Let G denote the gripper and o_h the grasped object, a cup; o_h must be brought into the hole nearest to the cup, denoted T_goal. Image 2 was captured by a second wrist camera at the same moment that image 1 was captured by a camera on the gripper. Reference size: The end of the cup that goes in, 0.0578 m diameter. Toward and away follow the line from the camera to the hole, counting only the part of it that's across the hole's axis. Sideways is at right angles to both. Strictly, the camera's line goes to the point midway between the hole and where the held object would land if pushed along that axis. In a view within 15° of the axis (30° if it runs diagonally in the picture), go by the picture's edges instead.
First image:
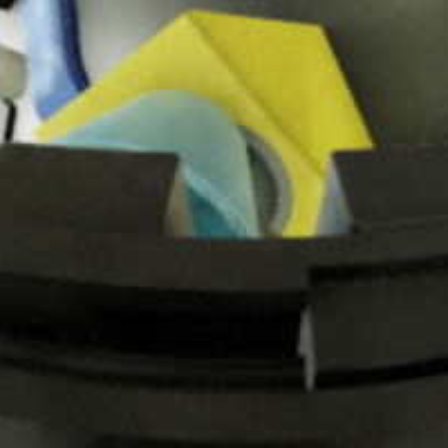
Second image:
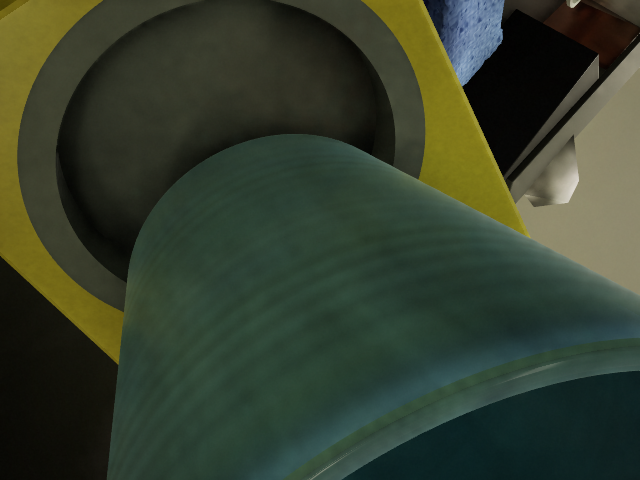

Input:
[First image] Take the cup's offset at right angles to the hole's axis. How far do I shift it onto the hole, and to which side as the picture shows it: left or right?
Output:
16 mm to the right
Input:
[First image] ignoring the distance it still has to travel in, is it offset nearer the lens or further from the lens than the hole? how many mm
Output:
nearer the lens, 14 mm
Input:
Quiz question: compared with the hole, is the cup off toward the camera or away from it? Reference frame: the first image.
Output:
Toward it
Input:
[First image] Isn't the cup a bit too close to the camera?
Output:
Yes
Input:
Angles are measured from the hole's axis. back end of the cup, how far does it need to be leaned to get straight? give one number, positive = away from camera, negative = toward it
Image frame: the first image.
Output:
-6°
